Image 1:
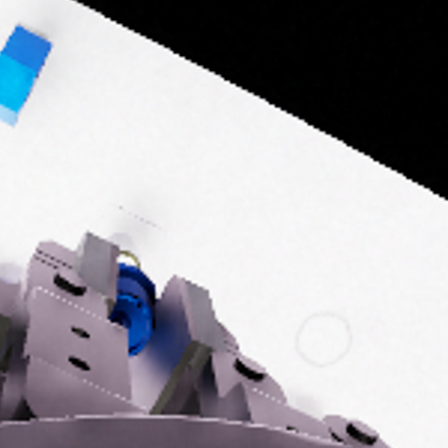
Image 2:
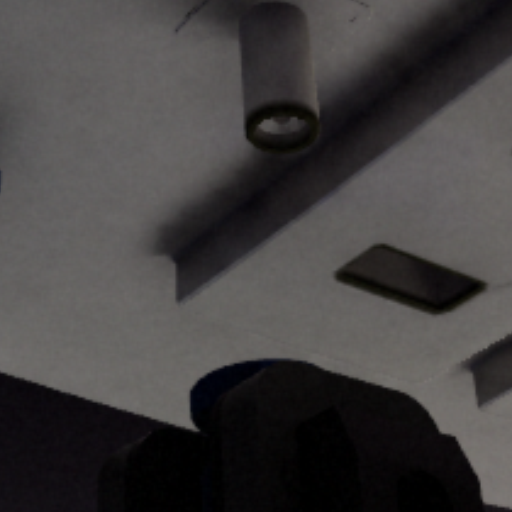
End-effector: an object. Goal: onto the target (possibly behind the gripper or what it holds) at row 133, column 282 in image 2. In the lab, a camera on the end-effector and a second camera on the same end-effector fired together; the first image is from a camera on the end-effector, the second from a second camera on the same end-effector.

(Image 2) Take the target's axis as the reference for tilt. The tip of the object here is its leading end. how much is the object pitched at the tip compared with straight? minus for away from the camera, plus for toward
+3°

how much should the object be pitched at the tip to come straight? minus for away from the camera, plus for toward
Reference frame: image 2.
-3°

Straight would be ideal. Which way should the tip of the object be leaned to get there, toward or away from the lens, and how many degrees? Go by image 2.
Away from the lens, 3°

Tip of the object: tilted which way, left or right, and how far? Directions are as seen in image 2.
3° to the left

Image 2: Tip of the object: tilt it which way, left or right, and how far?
3° to the right

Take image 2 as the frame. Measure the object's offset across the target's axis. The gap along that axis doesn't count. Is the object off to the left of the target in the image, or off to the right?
It's off to the left.

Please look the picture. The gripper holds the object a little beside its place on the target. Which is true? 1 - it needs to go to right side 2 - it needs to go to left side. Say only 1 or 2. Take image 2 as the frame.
1

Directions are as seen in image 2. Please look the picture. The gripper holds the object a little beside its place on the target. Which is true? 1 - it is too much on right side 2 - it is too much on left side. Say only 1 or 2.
2
